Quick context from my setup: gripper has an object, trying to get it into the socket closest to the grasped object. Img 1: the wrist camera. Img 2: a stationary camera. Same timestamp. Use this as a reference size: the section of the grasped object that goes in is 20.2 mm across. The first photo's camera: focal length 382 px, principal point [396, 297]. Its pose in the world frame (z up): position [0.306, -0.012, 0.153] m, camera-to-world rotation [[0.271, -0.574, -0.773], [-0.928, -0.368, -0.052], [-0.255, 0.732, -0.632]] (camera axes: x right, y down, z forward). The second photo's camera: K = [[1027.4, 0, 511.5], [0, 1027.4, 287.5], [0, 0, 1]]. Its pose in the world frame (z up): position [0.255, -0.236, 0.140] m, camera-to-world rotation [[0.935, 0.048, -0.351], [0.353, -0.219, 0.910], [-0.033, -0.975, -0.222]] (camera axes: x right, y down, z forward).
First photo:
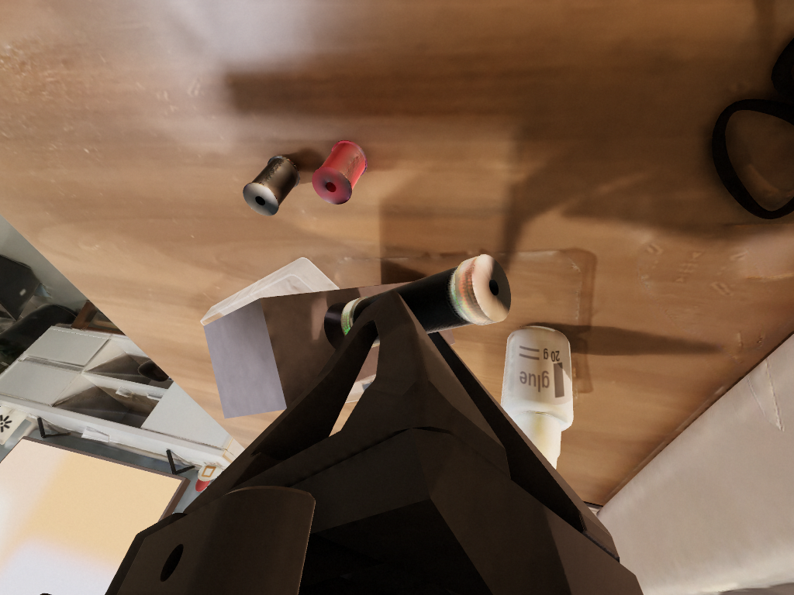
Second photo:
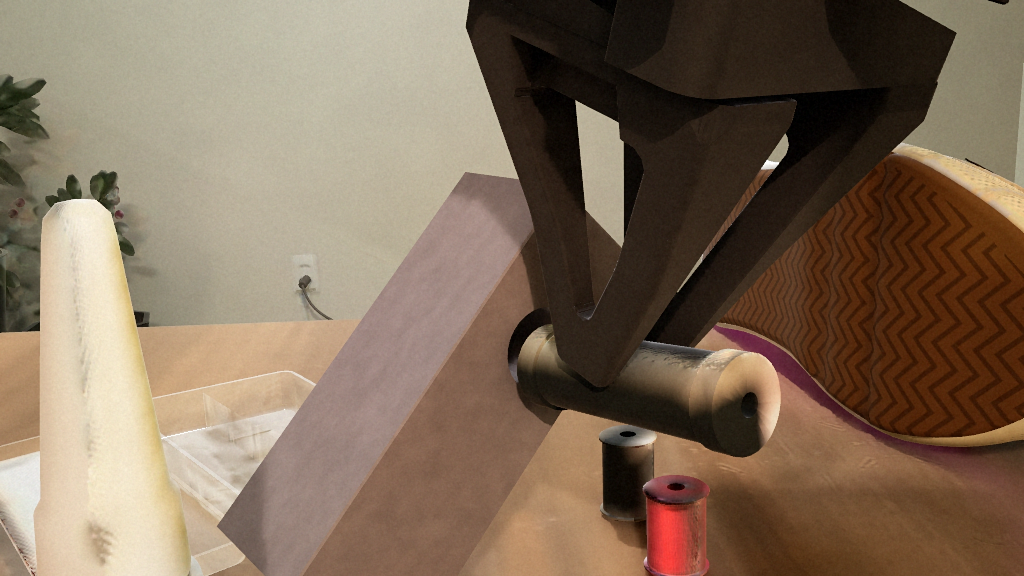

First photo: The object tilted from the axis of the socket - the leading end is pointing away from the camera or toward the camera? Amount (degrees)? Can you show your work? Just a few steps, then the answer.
If it were straight, the object would be seen about 46° from end-on
It's seen about 41° from end-on
Its rear end leans 46 - 41 = 5° toward the camera, so its leading end points away from the camera
=> away, 5°
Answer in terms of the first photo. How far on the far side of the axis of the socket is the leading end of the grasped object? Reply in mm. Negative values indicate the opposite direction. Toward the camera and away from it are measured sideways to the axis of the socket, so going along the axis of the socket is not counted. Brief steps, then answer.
The first photo: leading end at [360, 324], socket at [344, 327]
The second photo: leading end at [548, 364], socket at [542, 349]
Let g be the gap along the axis, d the offset away from the first photo's camera, and s the offset downward in the first photo
s ≈ 0.6 mm
In the first photo it looks 6.2 mm out along the axis: 0.69 g + 0.72 d = 6.2
In the second photo it looks 3.1 mm across the axis (down is positive): 0.97 d - 0.23 s = 3.1
Solving: g = 5.5 mm, d = 3.3 mm
=> 3.3
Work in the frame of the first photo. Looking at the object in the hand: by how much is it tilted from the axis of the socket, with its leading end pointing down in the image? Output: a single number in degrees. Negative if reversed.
-2
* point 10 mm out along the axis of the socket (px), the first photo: [361, 322]
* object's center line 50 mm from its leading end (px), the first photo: [460, 296]
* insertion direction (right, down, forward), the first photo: [-0.75, 0.27, 0.61]
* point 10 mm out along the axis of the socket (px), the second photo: [567, 358]
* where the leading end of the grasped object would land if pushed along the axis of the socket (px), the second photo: [534, 359]
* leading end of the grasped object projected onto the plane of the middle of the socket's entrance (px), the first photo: [350, 327]
